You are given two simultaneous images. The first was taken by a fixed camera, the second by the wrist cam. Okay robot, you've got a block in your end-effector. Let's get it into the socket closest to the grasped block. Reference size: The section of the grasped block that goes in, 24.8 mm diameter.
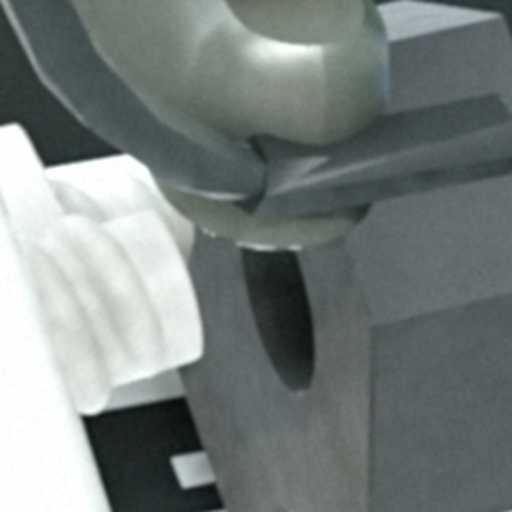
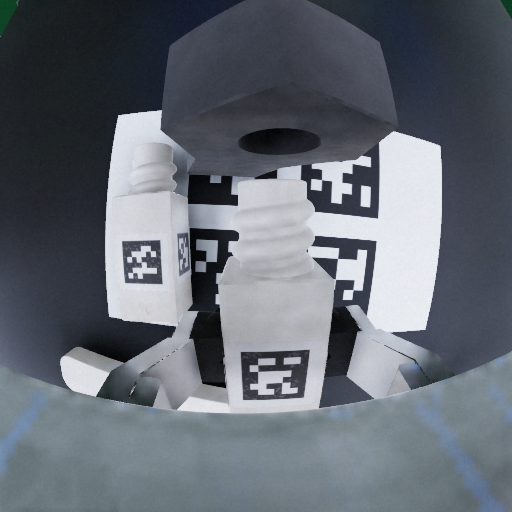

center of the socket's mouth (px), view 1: (277, 295)
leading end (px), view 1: (175, 283)
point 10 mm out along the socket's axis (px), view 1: (204, 313)
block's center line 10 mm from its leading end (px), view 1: (101, 307)
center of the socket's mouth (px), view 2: (279, 143)
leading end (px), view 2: (272, 181)
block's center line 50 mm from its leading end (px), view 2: (272, 336)
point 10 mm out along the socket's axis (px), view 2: (280, 174)
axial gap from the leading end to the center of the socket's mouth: 13 mm
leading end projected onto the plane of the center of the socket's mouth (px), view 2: (270, 139)
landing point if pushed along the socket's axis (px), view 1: (269, 260)

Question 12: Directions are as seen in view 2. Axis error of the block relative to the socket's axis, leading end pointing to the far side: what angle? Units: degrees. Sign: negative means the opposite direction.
-6

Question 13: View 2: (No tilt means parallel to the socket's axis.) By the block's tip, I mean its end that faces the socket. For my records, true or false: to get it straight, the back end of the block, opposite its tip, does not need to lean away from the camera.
True

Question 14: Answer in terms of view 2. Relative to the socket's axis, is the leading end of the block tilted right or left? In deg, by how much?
right, 1 degree

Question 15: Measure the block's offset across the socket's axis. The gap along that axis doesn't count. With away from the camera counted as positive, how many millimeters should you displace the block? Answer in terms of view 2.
4 mm

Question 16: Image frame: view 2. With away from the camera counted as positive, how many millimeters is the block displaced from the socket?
-4 mm

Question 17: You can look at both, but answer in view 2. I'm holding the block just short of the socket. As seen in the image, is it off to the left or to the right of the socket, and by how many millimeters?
To the left, 3 mm

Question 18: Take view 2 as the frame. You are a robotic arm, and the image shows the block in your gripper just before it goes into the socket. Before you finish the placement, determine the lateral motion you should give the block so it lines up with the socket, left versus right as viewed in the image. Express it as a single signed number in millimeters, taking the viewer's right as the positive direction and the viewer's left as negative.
+3 mm

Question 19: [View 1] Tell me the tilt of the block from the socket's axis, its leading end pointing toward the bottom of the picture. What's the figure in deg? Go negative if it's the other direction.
-4

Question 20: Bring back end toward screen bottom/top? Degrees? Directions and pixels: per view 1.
Toward screen top, 4°
